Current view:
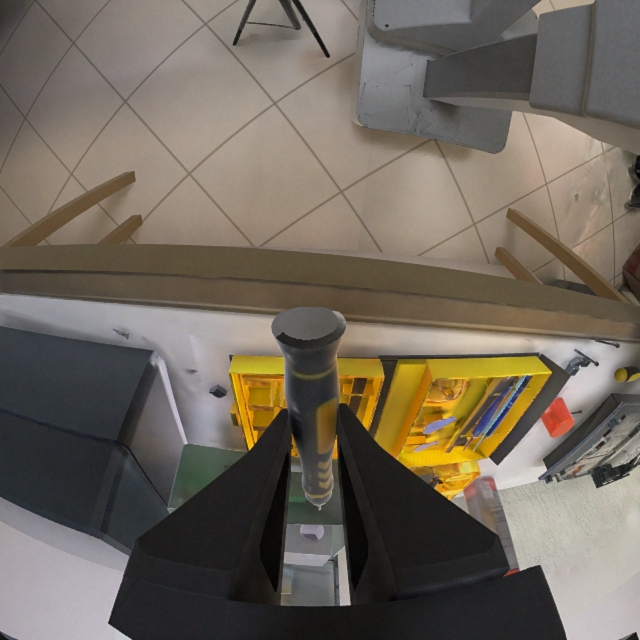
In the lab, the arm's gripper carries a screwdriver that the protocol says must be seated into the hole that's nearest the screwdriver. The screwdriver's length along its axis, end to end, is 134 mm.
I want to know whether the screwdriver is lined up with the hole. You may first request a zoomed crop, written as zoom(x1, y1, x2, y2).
zoom(280, 470, 380, 570)
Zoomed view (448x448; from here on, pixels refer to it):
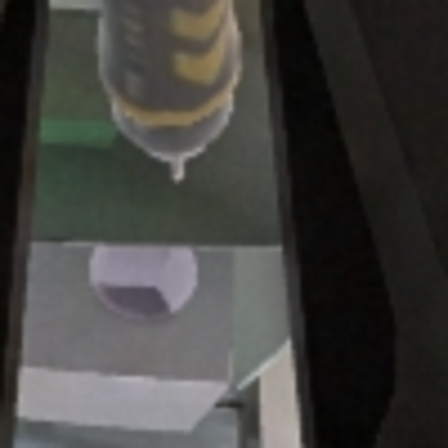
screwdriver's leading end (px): (177, 175)
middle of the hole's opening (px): (143, 270)
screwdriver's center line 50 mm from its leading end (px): (167, 5)
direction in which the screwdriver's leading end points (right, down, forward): [0.02, 0.82, 0.58]
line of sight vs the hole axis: 15°

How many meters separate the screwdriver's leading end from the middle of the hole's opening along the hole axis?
Hard to tell at this size: roughly 0.036 to 0.061 m. A closer look would settle it.
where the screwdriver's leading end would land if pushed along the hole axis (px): (141, 268)

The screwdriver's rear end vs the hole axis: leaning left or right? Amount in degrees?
left, 8°

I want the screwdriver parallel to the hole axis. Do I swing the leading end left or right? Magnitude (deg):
left, 8°

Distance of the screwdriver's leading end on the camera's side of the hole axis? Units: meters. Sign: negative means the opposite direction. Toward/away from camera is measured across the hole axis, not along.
0.000
